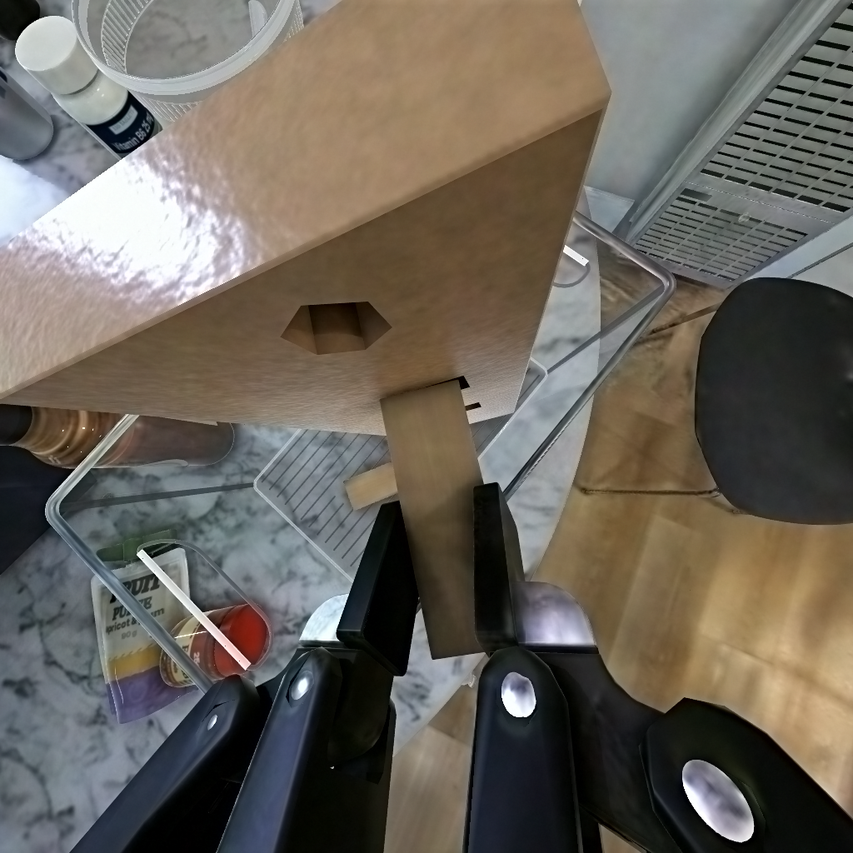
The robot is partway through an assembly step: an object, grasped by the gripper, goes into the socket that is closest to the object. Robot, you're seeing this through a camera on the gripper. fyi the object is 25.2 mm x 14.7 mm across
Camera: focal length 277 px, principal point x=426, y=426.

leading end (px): x=421, y=394
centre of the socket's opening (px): x=428, y=393
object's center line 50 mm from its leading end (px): x=456, y=548
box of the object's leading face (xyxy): [378, 378, 458, 407]
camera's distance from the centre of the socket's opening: 9.7 cm
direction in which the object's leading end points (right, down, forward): [-0.22, -0.97, 0.13]
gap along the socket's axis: 0.9 mm
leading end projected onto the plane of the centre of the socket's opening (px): x=420, y=391
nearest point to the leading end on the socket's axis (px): x=428, y=395
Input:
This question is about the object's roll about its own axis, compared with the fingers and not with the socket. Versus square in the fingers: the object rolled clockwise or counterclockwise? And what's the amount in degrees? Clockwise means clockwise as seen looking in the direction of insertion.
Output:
clockwise, 14 degrees
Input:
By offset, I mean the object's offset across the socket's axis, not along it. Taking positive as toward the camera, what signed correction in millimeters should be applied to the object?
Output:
-4.3 mm
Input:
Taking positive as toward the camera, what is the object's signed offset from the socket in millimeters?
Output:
+4.3 mm
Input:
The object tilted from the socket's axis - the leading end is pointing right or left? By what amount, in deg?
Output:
0 degrees
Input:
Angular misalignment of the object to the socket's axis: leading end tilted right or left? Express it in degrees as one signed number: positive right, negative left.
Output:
0
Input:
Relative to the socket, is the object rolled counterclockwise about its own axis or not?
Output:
no
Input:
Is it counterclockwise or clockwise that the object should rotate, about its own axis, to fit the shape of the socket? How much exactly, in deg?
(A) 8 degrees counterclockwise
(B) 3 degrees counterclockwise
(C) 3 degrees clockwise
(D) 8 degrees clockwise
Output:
A
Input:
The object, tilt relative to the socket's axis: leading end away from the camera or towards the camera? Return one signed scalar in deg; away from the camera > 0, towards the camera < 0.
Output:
0
